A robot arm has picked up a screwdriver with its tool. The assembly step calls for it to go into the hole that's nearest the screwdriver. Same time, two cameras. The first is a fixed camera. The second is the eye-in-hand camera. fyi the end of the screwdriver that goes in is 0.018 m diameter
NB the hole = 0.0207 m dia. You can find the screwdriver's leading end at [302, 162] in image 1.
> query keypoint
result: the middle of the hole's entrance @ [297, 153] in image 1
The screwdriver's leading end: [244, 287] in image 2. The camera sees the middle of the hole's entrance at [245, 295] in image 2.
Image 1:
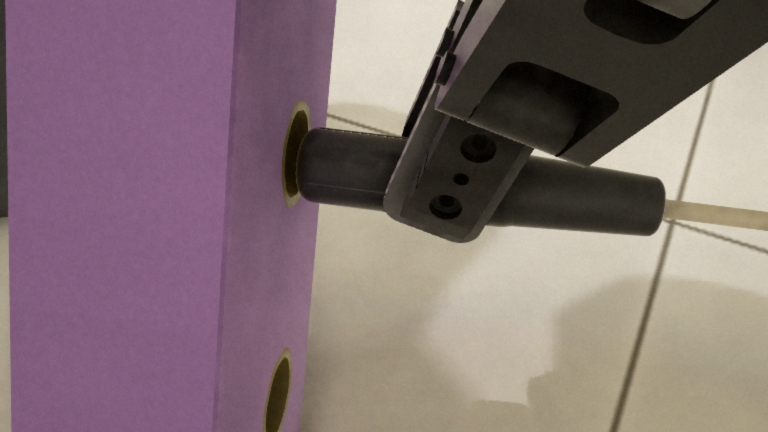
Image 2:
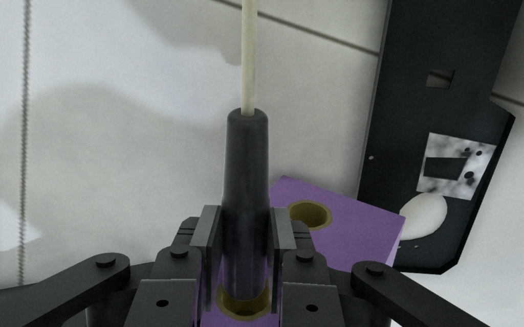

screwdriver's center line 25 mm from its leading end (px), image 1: [406, 175]
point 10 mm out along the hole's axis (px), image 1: [339, 159]
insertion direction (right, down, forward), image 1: [-0.99, -0.13, 0.11]
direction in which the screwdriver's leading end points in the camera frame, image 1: [-0.98, -0.13, 0.12]
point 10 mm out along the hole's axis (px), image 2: [245, 278]
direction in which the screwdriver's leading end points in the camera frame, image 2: [-0.04, 0.84, 0.54]
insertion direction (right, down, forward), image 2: [-0.03, 0.84, 0.54]
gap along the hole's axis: 1 mm
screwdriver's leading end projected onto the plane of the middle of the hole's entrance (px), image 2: [244, 289]
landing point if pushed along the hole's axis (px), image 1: [299, 162]
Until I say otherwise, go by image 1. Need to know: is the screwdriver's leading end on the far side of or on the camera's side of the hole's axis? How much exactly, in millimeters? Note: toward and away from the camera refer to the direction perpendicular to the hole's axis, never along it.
3 mm to the far side
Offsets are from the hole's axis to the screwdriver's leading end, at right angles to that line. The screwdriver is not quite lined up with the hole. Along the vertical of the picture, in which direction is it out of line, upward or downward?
Downward
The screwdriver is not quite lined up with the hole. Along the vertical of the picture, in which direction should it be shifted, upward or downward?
Upward
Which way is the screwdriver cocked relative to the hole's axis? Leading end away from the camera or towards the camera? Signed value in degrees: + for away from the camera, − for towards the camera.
1
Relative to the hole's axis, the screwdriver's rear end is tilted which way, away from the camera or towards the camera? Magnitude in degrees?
1° towards
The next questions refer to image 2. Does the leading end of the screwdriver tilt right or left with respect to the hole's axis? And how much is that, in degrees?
0°
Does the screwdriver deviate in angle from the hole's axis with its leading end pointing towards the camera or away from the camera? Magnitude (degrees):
0°
